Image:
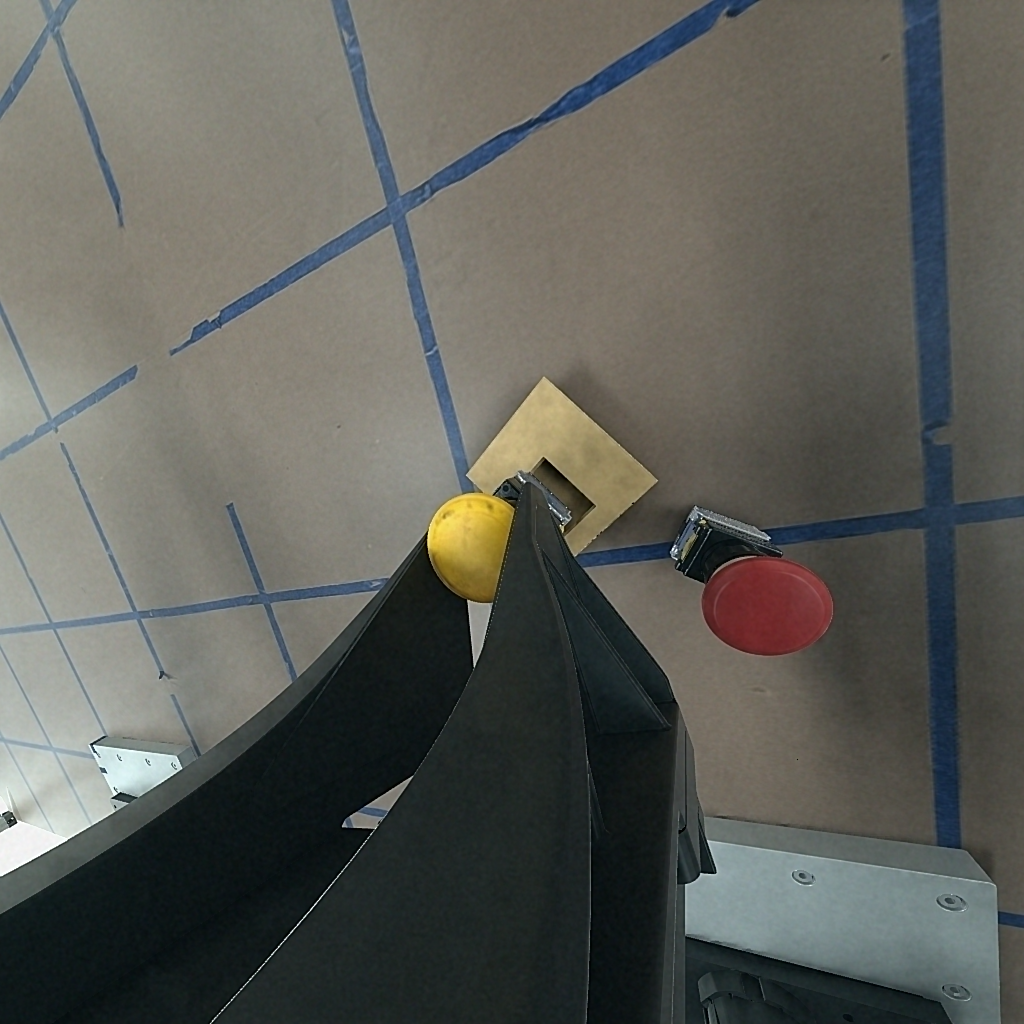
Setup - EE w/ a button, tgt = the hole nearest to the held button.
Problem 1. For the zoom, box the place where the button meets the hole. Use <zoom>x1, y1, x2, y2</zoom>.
<zoom>450, 410, 670, 630</zoom>
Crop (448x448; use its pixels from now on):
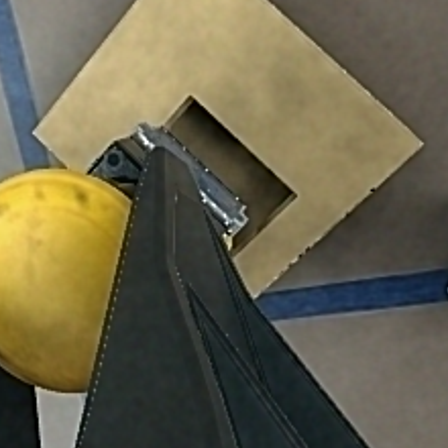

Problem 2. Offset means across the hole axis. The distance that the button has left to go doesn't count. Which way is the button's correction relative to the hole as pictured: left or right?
Right

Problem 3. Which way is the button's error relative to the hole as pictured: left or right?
Left

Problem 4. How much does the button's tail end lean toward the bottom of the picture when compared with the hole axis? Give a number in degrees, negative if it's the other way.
-1

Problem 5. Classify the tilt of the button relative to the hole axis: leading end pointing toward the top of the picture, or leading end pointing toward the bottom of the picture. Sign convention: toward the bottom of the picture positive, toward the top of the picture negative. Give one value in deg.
1

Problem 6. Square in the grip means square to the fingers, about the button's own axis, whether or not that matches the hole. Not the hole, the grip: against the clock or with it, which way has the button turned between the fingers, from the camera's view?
against

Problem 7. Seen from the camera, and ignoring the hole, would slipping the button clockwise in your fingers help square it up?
Yes

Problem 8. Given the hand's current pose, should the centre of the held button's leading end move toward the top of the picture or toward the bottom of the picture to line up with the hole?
Up

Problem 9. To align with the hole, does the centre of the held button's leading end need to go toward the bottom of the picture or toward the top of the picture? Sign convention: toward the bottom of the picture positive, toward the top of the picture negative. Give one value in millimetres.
-4.4

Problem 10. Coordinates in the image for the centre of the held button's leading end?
[169, 201]

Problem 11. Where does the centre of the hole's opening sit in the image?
[203, 186]

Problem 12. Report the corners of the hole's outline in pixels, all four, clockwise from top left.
[190, 94], [298, 195], [216, 274], [116, 177]

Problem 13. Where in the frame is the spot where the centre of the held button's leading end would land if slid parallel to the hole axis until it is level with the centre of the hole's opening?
[171, 200]
